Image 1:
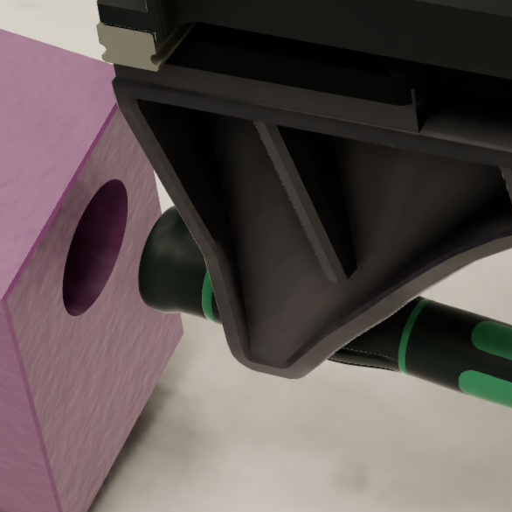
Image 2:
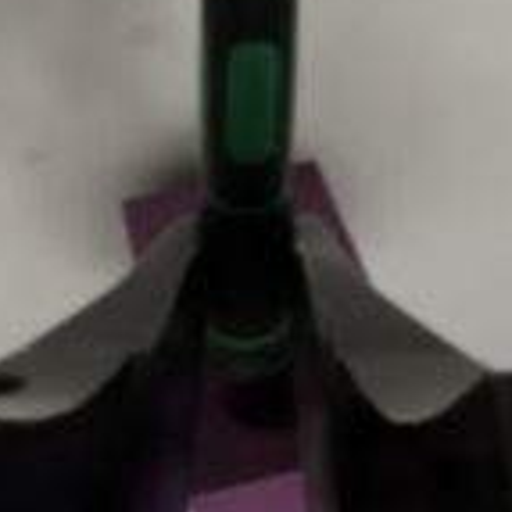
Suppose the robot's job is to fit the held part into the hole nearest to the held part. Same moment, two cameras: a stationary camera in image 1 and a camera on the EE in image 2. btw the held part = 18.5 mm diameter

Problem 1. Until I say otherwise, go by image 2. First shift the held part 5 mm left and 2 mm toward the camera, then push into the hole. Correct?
No. That move goes the wrong way. Tilt the held part's back end 3° left and 5° away from the camera, pivoting on its leading end. Shift the held part 5 mm right and 2 mm toward the camera. Then push it straight in.

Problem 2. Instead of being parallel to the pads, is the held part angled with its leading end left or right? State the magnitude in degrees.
left, 3°

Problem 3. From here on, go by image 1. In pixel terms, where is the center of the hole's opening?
x=95, y=247

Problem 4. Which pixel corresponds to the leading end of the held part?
x=160, y=254

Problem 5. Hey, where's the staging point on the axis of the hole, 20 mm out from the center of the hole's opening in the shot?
x=202, y=284

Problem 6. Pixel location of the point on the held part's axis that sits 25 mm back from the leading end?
x=291, y=296

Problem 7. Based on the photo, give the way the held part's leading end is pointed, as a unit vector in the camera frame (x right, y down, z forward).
[-0.86, -0.27, 0.43]

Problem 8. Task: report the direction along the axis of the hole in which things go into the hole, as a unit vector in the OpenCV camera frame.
[-0.89, -0.30, 0.34]

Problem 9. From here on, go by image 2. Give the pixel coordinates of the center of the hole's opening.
x=272, y=377

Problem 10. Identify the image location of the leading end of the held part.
x=243, y=343

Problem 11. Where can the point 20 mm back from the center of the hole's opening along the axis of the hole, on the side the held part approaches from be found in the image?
x=269, y=318

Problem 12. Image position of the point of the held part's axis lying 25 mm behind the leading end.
x=244, y=269

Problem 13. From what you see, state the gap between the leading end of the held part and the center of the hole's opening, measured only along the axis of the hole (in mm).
10 mm

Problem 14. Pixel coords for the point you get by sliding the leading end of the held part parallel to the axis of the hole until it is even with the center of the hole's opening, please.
x=246, y=370

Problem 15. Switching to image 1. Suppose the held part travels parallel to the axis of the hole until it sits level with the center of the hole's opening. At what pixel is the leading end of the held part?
x=109, y=236

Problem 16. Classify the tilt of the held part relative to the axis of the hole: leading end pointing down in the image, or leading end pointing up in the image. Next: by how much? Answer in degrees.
down, 1°
